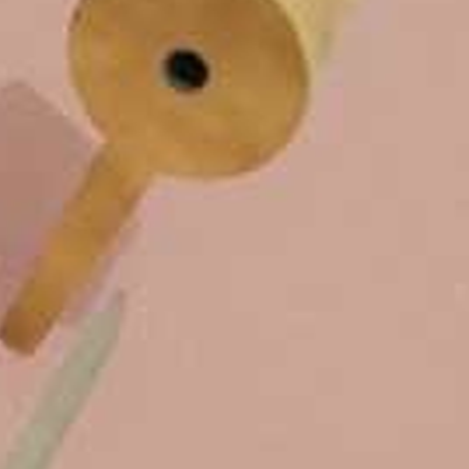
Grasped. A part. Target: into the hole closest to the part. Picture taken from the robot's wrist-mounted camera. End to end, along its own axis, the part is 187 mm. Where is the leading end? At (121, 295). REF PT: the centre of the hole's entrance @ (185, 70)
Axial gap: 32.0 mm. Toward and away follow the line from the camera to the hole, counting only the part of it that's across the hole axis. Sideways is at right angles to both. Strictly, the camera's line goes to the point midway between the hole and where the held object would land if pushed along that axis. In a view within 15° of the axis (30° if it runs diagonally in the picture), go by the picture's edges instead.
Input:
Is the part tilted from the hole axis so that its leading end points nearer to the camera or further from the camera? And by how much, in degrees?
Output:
Further, 0.9 degrees
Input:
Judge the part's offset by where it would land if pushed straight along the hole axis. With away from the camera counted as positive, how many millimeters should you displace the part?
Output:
-8.3 mm
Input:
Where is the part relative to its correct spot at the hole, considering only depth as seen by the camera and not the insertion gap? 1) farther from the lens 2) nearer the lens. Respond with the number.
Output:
1
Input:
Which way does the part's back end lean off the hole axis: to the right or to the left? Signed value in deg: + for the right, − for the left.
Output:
+0.1
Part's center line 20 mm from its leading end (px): (59, 403)
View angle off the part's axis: 36.3 degrees
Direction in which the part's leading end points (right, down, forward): [0.29, -0.55, 0.78]
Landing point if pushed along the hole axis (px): (202, 153)
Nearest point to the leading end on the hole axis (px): (99, 205)
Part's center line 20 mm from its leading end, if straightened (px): (58, 405)
